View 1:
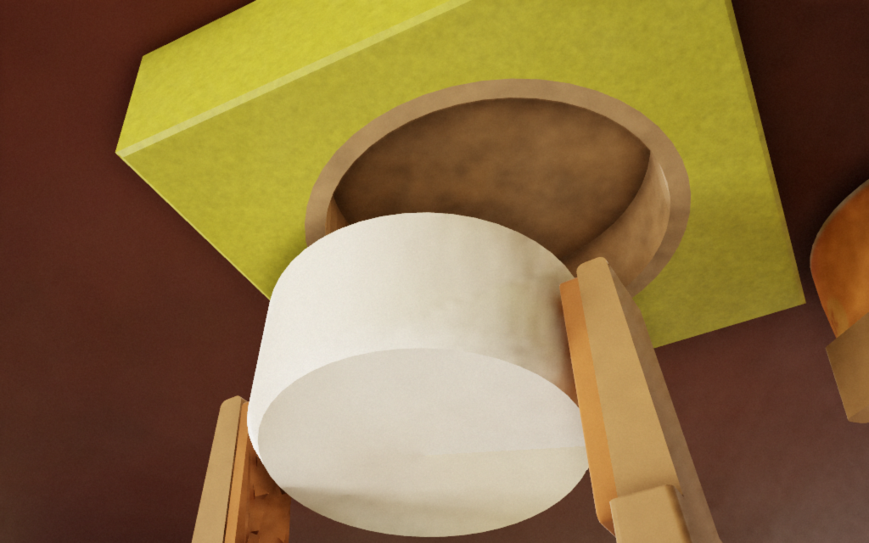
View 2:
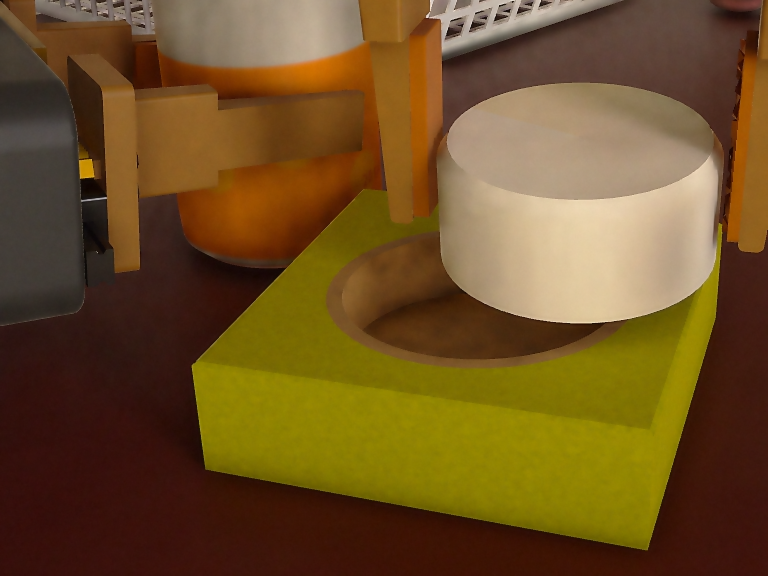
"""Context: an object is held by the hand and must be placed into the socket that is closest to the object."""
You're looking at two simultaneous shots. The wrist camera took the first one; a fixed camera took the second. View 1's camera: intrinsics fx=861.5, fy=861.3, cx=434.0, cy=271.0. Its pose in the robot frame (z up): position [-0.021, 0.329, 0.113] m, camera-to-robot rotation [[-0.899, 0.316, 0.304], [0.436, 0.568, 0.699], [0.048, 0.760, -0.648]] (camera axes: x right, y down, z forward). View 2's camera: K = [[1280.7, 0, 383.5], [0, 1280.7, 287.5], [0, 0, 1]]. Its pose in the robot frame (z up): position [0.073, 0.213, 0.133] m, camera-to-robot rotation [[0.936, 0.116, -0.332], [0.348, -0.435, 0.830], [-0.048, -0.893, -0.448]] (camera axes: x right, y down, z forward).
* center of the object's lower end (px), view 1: [428, 332]
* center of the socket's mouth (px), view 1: [497, 234]
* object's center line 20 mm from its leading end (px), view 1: [425, 436]
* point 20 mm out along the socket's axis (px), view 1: [511, 340]
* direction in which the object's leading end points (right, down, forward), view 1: [0.01, -0.71, 0.71]
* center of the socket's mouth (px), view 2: [480, 290]
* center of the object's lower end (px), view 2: [576, 247]
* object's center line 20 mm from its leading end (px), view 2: [578, 152]
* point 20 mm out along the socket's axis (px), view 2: [478, 193]
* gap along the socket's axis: 7.0 mm
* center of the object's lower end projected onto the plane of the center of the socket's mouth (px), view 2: [575, 280]
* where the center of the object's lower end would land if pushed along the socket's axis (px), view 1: [426, 298]
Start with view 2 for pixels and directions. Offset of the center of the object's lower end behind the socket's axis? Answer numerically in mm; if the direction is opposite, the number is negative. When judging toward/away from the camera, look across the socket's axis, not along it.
4.2
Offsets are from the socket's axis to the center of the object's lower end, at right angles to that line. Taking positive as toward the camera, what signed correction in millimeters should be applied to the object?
+4.2 mm
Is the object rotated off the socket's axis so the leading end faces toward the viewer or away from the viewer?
away
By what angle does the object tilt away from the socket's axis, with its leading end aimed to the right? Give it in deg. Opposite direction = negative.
0
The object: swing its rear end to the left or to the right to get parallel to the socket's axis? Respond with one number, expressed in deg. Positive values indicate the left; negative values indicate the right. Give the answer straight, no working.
0
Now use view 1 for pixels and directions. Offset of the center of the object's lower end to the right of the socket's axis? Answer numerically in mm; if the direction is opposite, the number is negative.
-12.3
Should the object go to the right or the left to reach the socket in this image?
The right
